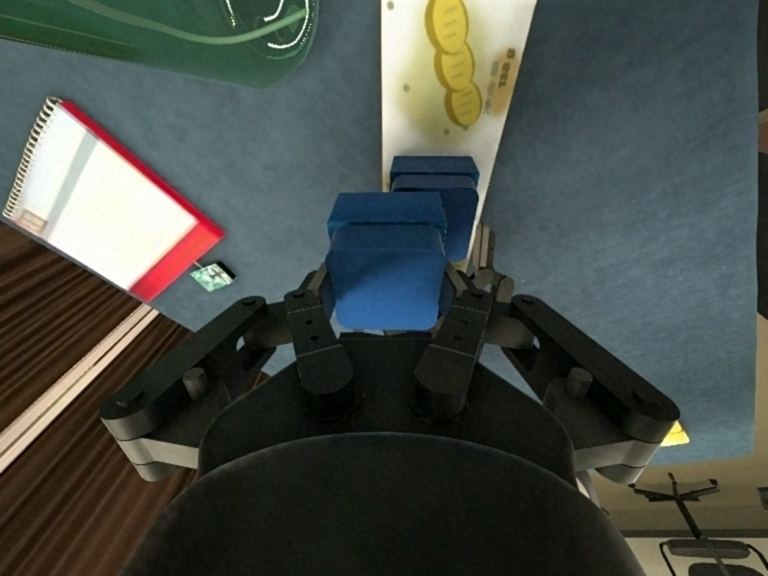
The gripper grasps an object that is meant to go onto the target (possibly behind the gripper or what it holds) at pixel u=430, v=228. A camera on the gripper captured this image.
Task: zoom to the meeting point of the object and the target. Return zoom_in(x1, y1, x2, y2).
zoom_in(240, 70, 540, 370)
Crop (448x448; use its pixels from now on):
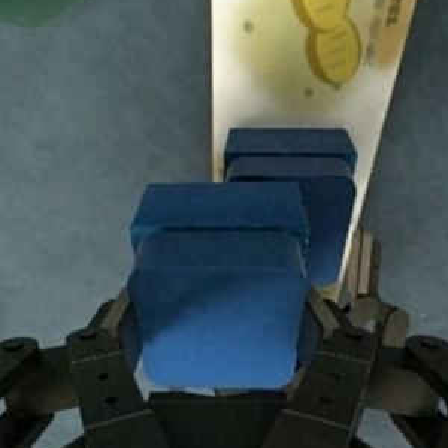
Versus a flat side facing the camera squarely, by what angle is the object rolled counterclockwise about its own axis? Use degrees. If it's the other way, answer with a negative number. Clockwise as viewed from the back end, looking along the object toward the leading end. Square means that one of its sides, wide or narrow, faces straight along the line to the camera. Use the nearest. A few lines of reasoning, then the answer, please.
Across its leading end, its midline runs from [154, 248] to [290, 248]
Square to the camera, that would run from [154, 245] to [289, 251]
So it's rolled about 3° counterclockwise
Answer: 3
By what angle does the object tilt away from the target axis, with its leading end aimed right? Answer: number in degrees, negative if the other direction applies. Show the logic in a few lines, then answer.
Leading end at [222, 248]
50 mm back along its center line: [218, 318]
If it were straight, that would be at [210, 317]
The difference has a component of 8.6 px right
At about 2.62 px/mm, that's 8.6 / 2.62 = 3.3 mm
Its back end leans asin(3.3 / 50) = 4° that way, so its leading end points left
Answer: -4
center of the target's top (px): [285, 236]
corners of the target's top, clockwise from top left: [222, 174], [361, 176], [337, 288], [224, 284]
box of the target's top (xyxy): [222, 174, 361, 288]
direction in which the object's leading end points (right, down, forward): [0.04, -0.67, 0.74]
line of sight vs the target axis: 29 degrees
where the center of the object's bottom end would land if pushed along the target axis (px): [224, 237]
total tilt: 4 degrees
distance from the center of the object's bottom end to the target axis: 29.4 mm
